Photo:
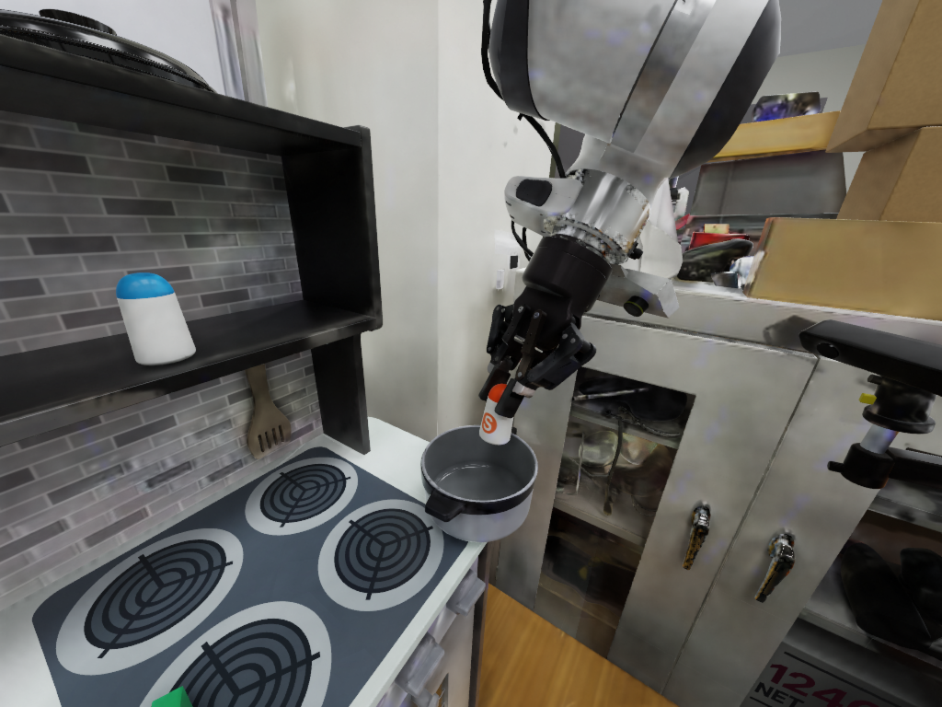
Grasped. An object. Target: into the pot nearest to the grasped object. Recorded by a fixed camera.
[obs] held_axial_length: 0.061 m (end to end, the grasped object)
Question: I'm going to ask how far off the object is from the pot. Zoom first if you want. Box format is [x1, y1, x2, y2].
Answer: [370, 320, 630, 580]
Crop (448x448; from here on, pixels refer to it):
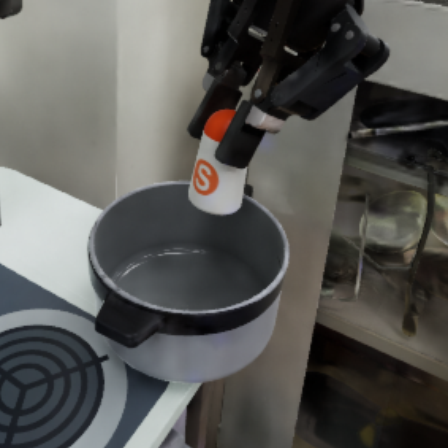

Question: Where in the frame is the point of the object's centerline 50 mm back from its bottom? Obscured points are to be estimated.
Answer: (228,128)

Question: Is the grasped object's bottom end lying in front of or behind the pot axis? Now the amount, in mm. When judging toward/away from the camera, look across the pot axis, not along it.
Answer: behind, 6.1 mm

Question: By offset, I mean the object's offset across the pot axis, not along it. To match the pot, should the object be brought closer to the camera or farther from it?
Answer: Closer

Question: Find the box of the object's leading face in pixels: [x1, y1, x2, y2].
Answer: [188, 187, 239, 216]

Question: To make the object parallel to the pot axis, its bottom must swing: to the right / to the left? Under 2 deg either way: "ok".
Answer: right

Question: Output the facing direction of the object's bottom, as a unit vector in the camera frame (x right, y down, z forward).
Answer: [-0.15, 0.94, 0.30]

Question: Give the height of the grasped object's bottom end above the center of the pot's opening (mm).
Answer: 23.6 mm

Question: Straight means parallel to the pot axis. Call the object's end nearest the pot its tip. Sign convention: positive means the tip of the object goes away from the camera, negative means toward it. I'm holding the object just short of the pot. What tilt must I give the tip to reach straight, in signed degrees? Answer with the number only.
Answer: 5

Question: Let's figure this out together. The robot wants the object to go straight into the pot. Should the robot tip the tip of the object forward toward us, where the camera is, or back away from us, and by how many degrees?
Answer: Back away from us, 5 degrees.

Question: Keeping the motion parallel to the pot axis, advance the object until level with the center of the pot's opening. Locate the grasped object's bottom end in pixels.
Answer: (211,232)

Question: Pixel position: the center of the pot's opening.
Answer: (189,236)

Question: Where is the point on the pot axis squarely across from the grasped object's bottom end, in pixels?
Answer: (190,205)

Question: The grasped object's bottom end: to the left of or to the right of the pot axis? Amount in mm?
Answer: right, 14.2 mm

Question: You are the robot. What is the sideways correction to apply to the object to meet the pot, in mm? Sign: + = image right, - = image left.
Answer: -14.2 mm

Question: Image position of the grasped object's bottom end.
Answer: (214,201)

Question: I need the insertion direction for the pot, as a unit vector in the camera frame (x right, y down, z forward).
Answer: [-0.03, 0.93, 0.37]

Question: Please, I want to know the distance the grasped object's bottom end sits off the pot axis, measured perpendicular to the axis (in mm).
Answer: 15.4 mm
